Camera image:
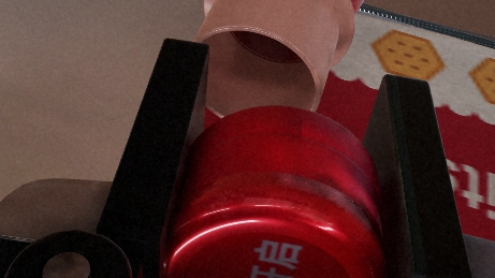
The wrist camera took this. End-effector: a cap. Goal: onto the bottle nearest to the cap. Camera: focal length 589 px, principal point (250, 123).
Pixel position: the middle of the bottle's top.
(251, 84)
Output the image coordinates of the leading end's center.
(279, 184)
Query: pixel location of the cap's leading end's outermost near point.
(306, 106)
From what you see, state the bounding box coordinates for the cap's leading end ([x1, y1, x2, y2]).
[182, 103, 379, 252]
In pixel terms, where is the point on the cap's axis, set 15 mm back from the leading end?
(270, 265)
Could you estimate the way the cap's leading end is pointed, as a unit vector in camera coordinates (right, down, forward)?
[0.11, -0.58, 0.81]
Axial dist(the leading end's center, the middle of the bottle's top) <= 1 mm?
no
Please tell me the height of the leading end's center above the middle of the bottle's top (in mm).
18.5 mm
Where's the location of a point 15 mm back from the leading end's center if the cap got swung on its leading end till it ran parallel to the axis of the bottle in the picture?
(251, 276)
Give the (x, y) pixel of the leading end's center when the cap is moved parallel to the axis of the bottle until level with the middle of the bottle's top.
(305, 96)
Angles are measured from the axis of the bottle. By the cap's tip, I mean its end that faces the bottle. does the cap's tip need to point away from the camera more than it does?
no
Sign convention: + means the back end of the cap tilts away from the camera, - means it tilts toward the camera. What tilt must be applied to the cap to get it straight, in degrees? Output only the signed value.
+14
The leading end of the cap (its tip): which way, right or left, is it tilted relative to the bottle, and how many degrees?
Left, 6°
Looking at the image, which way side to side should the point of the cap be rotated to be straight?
Right
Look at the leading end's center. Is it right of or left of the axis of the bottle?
right
